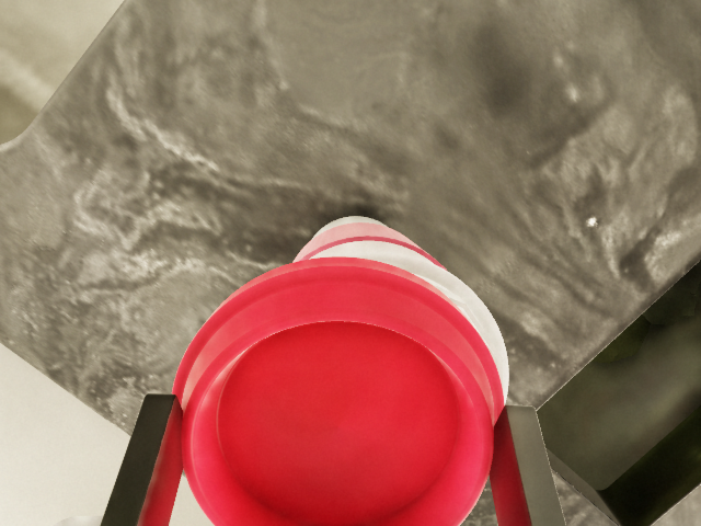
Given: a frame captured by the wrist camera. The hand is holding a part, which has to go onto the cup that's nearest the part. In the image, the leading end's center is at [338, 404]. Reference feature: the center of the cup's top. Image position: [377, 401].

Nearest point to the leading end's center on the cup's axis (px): [380, 416]
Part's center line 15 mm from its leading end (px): [338, 435]
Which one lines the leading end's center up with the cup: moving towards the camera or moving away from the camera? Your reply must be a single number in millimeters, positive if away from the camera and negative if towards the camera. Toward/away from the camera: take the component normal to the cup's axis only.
5
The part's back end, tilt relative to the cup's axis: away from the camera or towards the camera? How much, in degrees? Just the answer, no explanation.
2° away
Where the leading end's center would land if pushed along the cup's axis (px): [338, 389]
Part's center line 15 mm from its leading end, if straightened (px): [339, 433]
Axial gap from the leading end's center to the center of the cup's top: 9 mm
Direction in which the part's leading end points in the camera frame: [-0.01, -0.28, 0.96]
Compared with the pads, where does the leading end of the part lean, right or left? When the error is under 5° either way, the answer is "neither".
neither
